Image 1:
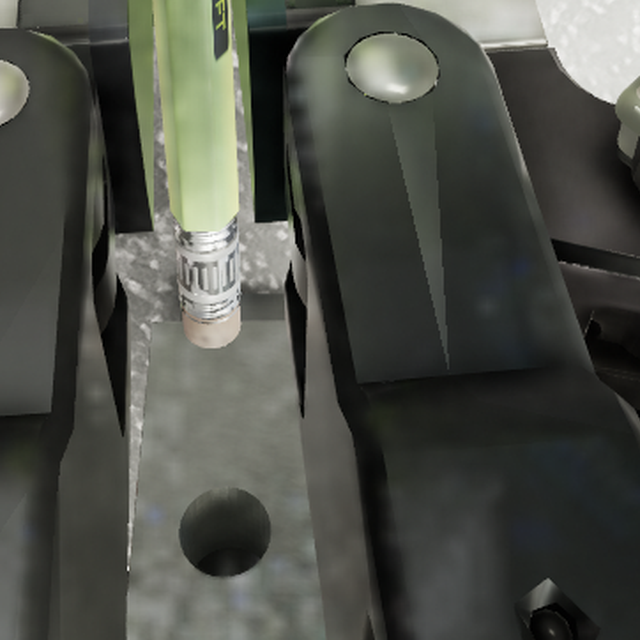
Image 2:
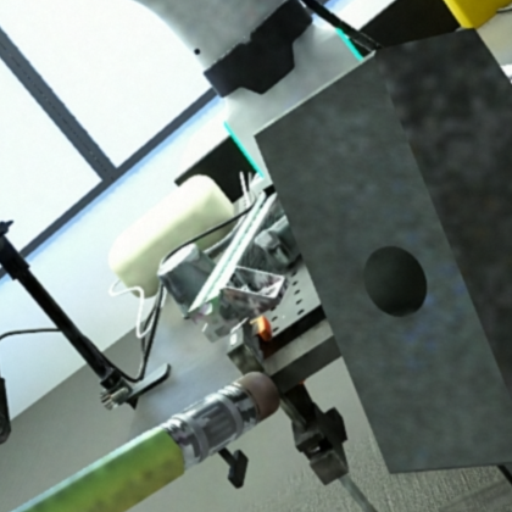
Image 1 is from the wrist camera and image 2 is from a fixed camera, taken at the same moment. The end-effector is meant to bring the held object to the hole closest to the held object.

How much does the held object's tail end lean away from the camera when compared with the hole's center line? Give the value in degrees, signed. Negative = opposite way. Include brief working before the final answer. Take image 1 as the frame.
Leading end at (212, 327)
30 mm back along its center line: (200, 136)
If it were straight, that would be at (198, 151)
The difference has a component of 15.7 px farther from the camera
At about 6.86 px/mm, that's 15.7 / 6.86 = 2.3 mm
Its tail end leans asin(2.3 / 30) = 4° that way, so its leading end points closer to the camera
Final answer: 4
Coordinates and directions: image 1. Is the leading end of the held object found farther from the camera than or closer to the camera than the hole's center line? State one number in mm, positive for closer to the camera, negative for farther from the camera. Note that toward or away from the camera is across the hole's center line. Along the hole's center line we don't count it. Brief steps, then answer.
Image 1: leading end at (212, 327), hole at (225, 530)
Image 2: leading end at (263, 391), hole at (394, 281)
Let g be the gap along the axis, d the offset away from image 1's camera, and s the offset to the right in image 1
s ≈ 0.4 mm
In image 1 it looks 22.0 mm out along the axis: 0.46 g + 0.89 d = 22.0
In image 2 it looks 22.4 mm out along the axis: 0.65 g - 0.02 d + 0.76 s = 22.4
Solving: g = 34.2 mm, d = 7.0 mm
Final answer: -7.0
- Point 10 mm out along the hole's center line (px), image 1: (221, 490)
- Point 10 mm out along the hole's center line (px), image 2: (354, 299)
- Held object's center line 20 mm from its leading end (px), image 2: (162, 453)
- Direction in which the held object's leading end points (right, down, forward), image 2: [0.78, -0.40, 0.48]
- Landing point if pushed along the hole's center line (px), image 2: (410, 319)
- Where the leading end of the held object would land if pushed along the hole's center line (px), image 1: (224, 482)
